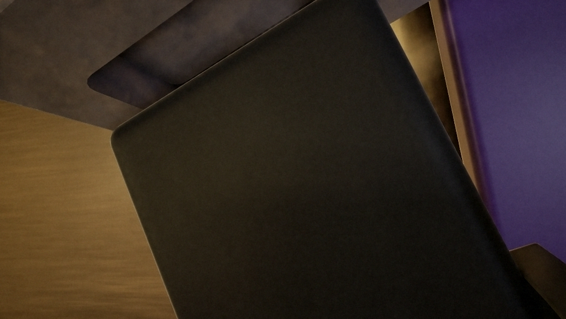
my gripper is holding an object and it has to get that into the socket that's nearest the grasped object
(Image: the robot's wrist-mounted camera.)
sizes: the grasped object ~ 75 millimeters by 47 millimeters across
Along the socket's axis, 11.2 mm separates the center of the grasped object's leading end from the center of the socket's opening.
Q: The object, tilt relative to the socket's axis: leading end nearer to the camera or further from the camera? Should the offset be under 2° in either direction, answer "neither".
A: Nearer
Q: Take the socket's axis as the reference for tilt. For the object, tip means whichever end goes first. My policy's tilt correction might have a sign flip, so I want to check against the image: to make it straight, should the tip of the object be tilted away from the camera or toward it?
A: The tip should be tilted away from the camera.
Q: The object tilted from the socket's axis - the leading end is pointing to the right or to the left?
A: Left
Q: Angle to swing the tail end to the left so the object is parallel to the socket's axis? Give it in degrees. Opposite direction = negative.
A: 2
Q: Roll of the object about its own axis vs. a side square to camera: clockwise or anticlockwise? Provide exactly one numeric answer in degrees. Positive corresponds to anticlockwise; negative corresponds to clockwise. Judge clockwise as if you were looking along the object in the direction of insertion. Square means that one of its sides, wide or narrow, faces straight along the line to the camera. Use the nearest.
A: 16
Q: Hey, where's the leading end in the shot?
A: [250, 80]
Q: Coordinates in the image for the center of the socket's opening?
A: [237, 51]
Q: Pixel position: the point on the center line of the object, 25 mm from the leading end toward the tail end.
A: [284, 156]
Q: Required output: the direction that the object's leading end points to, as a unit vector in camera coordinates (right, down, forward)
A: [-0.41, -0.90, 0.12]
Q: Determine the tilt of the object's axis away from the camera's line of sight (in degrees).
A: 68°
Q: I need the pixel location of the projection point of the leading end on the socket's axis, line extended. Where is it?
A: [250, 80]
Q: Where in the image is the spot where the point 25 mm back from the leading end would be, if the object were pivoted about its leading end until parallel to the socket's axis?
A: [281, 154]
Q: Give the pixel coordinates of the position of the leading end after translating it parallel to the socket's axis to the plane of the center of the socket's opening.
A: [238, 51]
